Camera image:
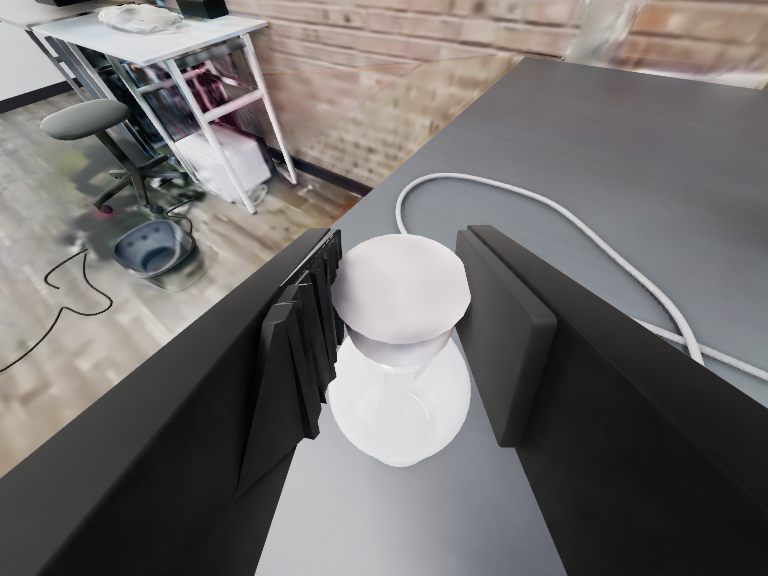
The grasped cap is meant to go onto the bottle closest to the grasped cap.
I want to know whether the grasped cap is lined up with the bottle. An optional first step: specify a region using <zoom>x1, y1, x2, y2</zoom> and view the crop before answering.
<zoom>300, 260, 480, 440</zoom>
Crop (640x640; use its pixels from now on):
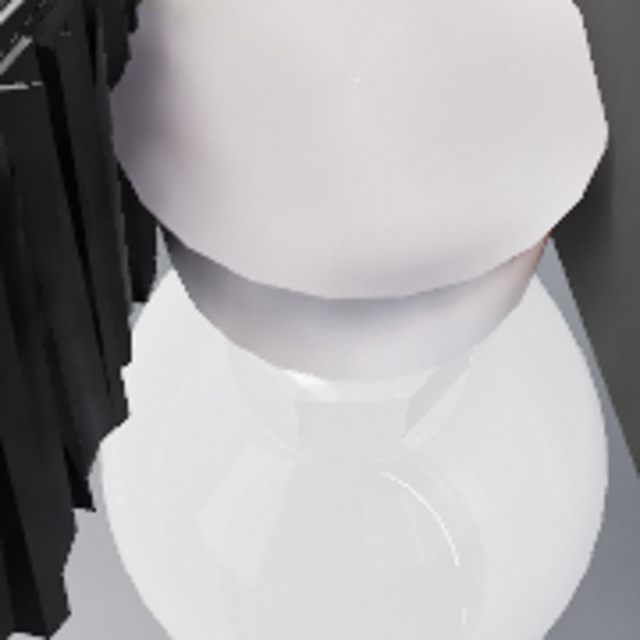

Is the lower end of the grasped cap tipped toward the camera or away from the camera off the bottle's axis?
Toward

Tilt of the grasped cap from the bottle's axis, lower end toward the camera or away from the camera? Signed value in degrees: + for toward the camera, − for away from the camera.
+4
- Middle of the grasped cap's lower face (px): (352, 198)
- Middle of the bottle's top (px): (348, 272)
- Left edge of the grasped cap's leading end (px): (164, 198)
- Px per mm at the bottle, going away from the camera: 9.6
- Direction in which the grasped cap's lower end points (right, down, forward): [0.03, 0.62, 0.79]
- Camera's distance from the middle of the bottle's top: 9.4 cm
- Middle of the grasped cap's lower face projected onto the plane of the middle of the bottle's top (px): (352, 275)
